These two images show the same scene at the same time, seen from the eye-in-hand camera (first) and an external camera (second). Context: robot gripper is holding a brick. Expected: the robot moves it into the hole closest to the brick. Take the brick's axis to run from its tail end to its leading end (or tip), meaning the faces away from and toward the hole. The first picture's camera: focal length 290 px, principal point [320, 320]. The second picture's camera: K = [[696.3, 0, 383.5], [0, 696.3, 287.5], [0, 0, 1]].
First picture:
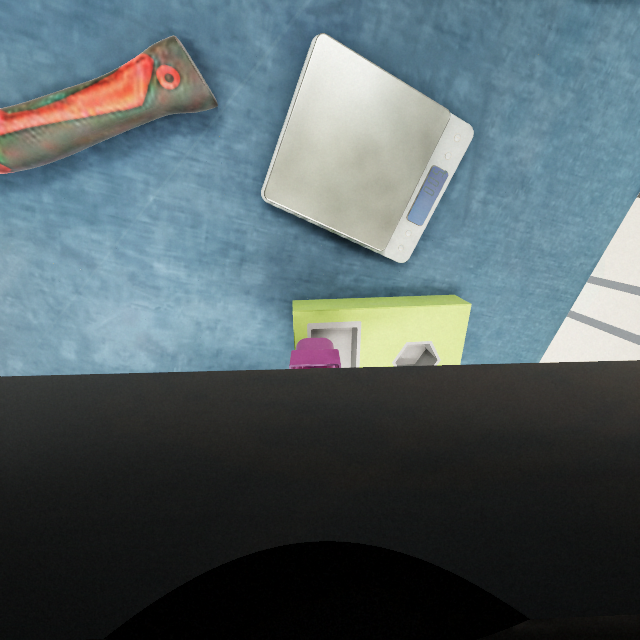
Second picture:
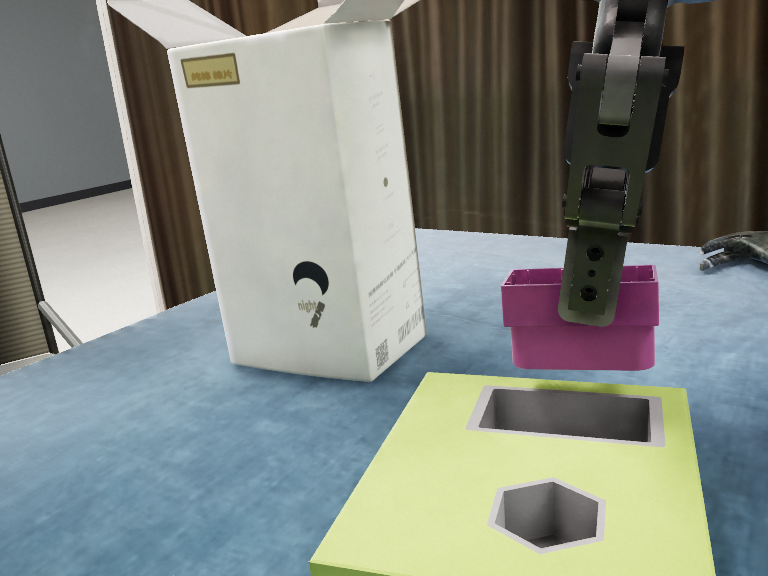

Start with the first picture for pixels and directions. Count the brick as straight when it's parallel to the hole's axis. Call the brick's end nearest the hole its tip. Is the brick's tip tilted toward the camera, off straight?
Yes.

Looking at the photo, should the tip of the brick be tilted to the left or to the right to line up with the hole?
To the left.

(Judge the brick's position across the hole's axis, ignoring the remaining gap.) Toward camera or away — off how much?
9 mm toward the camera.

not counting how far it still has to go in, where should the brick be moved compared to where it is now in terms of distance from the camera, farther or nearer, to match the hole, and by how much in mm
farther, 9 mm

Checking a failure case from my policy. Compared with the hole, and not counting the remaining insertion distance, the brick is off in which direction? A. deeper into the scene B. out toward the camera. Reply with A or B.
B

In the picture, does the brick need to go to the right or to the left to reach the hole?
It needs to go to the right.

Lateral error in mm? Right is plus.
-15 mm
